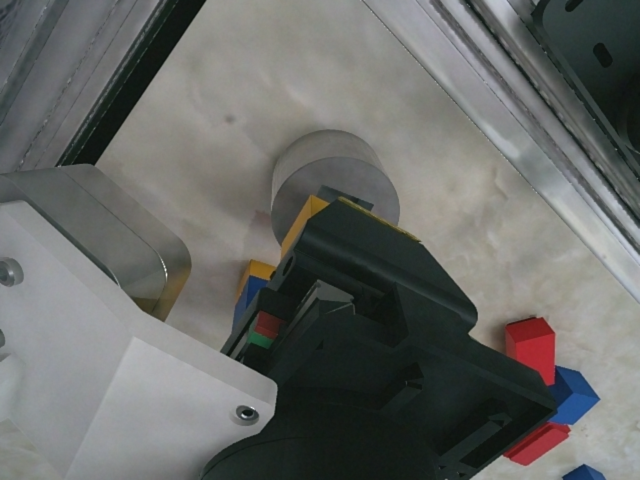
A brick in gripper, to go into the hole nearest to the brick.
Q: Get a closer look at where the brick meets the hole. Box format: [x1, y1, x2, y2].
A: [200, 120, 420, 340]
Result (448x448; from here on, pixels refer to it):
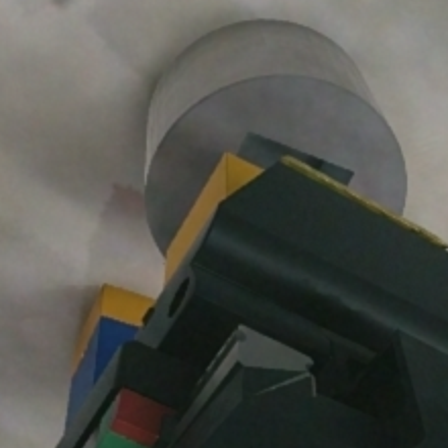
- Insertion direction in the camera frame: [-0.08, -0.52, 0.85]
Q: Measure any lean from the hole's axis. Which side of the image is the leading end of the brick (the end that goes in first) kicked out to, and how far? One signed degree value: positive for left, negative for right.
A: -3.4°
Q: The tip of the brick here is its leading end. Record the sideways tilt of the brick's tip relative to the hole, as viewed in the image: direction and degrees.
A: Right, 3.4°
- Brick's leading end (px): [252, 229]
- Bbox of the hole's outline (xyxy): [200, 130, 355, 264]
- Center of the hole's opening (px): [277, 201]
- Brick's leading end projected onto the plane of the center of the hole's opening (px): [244, 182]
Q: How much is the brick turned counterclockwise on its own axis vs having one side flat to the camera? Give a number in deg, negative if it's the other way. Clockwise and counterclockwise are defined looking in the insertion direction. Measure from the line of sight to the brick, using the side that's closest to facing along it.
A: -31.6
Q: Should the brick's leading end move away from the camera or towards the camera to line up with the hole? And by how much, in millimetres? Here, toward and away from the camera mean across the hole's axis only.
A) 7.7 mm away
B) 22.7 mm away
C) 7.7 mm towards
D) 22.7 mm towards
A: A
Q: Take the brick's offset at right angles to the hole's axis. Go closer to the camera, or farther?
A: Farther.
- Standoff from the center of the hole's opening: 25.4 mm
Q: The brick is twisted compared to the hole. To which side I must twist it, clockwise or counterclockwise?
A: Counterclockwise
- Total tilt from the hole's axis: 3.4°
